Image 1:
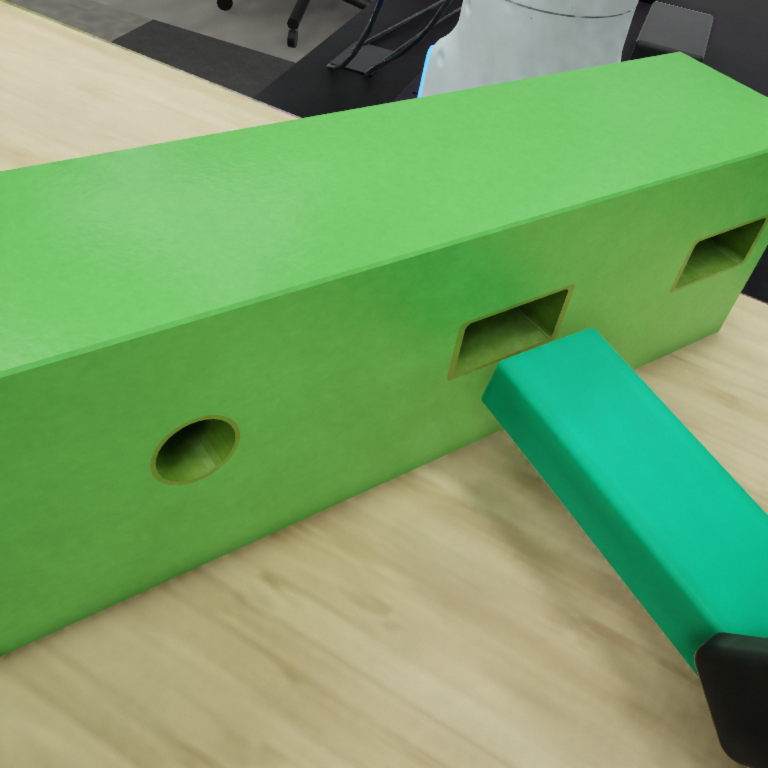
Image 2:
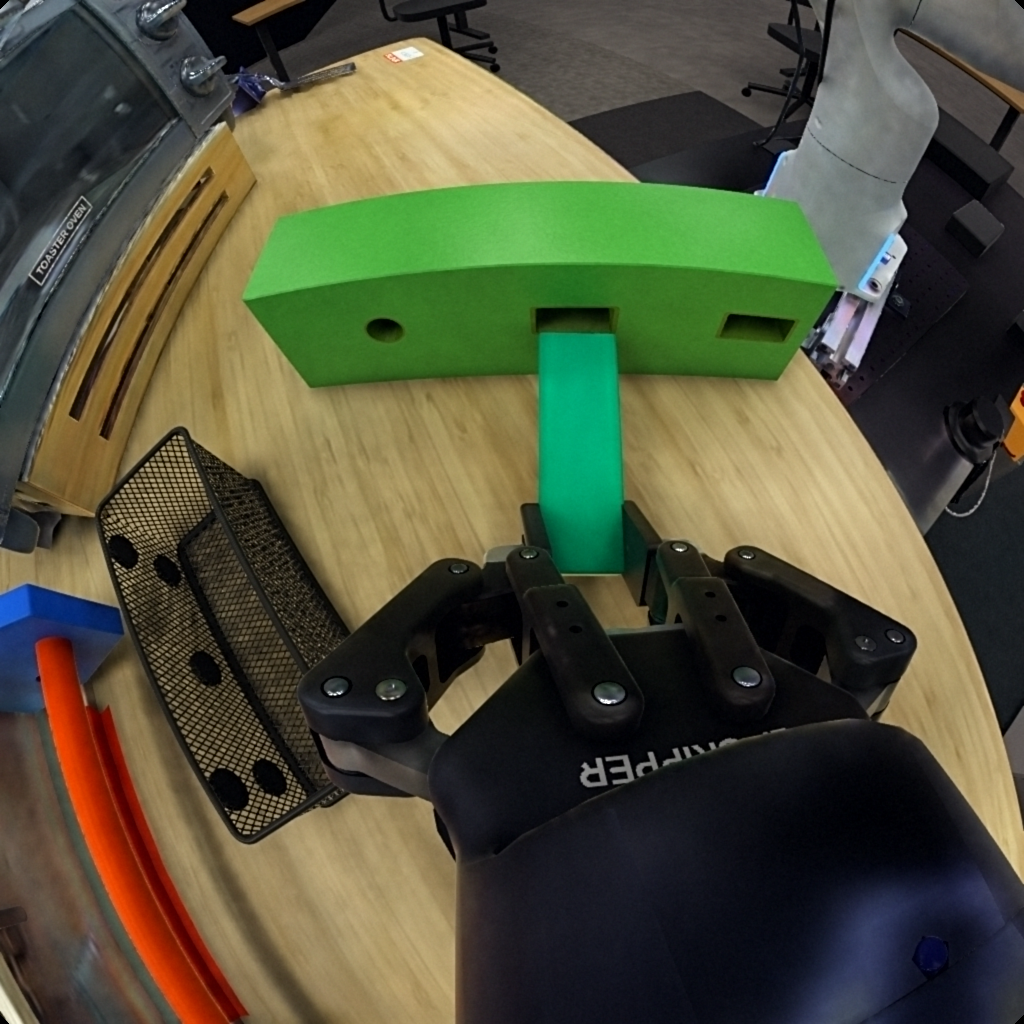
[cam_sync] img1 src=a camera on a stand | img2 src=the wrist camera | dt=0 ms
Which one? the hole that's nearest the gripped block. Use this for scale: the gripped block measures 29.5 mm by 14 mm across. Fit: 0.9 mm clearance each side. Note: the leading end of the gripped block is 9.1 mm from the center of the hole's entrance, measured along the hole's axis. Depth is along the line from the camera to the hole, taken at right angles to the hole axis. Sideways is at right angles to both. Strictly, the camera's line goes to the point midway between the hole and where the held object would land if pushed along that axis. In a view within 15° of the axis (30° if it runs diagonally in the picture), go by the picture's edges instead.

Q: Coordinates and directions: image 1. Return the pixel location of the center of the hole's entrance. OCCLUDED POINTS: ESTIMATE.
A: [511, 331]

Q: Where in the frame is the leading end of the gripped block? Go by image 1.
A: [536, 361]

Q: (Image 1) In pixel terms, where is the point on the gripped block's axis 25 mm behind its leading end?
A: [607, 444]

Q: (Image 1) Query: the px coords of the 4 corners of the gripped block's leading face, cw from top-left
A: [497, 359], [594, 323], [570, 362], [477, 399]

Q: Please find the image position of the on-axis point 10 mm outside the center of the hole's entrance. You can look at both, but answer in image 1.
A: [539, 358]

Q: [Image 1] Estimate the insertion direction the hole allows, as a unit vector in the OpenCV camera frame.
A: [-0.55, -0.63, 0.55]

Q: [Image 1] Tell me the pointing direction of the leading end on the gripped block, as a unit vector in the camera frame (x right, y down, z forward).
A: [-0.52, -0.72, 0.45]

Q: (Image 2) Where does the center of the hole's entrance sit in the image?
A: [574, 320]

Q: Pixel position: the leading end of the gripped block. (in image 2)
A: [576, 340]

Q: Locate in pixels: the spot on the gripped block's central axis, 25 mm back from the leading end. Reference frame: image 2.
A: [578, 398]

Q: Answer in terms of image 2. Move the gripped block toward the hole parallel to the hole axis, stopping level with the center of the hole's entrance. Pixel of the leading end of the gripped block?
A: [575, 323]

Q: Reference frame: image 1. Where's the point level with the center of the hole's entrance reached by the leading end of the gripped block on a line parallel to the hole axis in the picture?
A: [511, 337]

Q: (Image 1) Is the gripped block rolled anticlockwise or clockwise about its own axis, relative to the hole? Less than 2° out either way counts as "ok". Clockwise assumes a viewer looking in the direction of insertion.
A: ok

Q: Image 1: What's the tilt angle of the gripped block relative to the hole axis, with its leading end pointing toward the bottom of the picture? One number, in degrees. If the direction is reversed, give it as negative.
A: -5.7

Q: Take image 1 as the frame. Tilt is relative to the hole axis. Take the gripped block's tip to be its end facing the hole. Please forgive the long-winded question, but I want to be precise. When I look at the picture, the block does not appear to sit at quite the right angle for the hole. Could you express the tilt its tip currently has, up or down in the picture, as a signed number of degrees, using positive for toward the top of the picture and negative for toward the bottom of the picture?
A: +5.7°

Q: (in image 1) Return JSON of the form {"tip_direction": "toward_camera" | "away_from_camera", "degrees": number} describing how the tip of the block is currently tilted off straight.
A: {"tip_direction": "toward_camera", "degrees": 5.0}

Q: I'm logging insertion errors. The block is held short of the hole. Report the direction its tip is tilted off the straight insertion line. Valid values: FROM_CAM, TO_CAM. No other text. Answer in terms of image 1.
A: TO_CAM

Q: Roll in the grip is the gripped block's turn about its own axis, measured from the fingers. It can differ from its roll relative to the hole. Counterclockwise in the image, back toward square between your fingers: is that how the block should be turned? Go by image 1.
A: No

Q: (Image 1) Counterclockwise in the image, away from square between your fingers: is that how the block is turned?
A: Yes

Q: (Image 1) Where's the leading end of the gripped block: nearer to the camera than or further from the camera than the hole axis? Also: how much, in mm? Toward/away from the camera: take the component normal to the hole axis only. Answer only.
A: 2 mm further

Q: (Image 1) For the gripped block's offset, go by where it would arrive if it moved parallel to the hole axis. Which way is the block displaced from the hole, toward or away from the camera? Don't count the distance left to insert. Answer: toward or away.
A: away

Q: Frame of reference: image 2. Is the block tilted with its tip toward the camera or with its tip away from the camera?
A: It's tilted 7.5° with its tip toward the camera.

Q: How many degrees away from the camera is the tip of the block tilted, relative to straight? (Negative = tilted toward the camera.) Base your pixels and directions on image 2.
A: -7.5°
